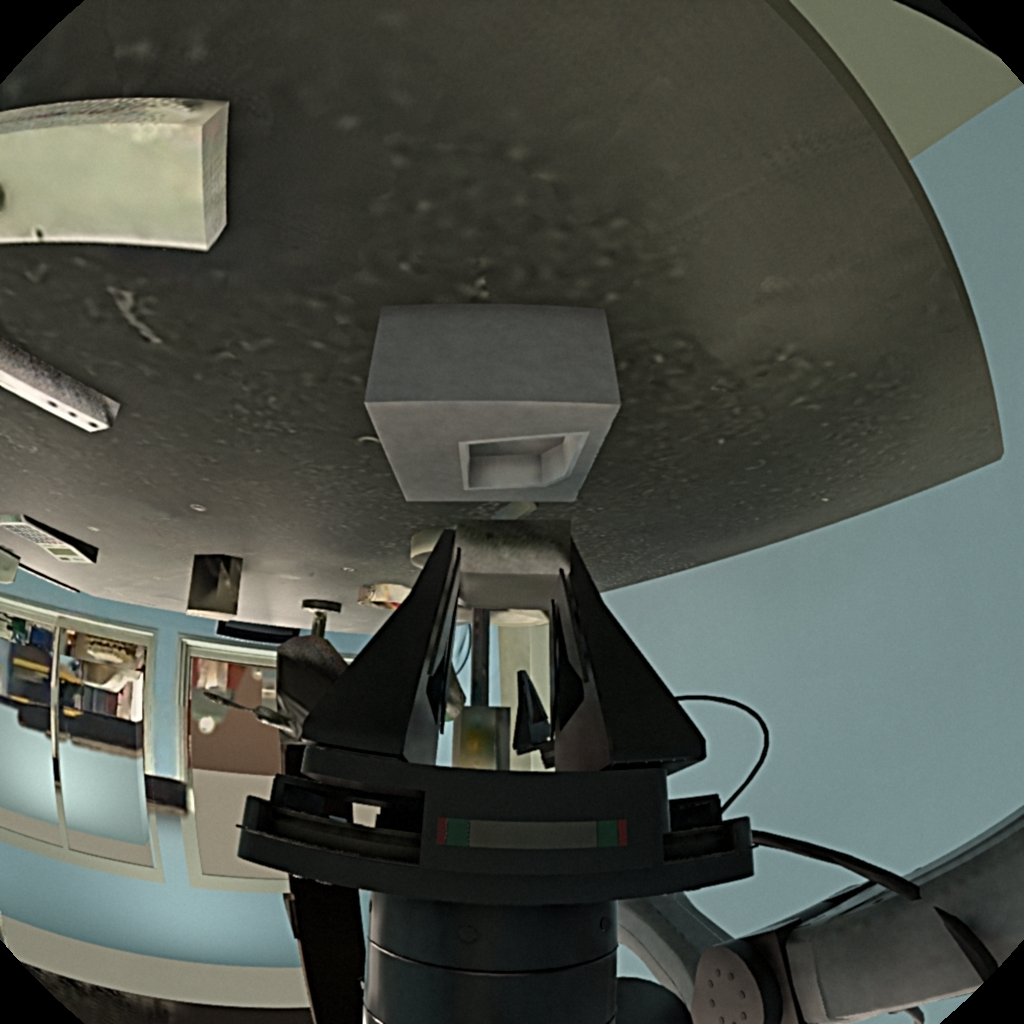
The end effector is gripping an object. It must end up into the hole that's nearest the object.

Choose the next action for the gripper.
Tilt the object's back end 4° right, pivoting on its leading end. Shift the object 3 mm right. Then push it straight in.

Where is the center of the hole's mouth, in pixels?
[519, 464]

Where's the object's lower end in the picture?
[510, 536]

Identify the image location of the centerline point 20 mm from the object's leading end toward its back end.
[506, 597]

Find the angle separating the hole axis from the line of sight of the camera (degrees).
65°

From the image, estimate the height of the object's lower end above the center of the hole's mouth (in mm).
26 mm

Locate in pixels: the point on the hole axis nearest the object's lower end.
[520, 536]

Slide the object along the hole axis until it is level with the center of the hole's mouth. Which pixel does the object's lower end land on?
[509, 463]

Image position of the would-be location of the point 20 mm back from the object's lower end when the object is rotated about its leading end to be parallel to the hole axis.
[511, 597]
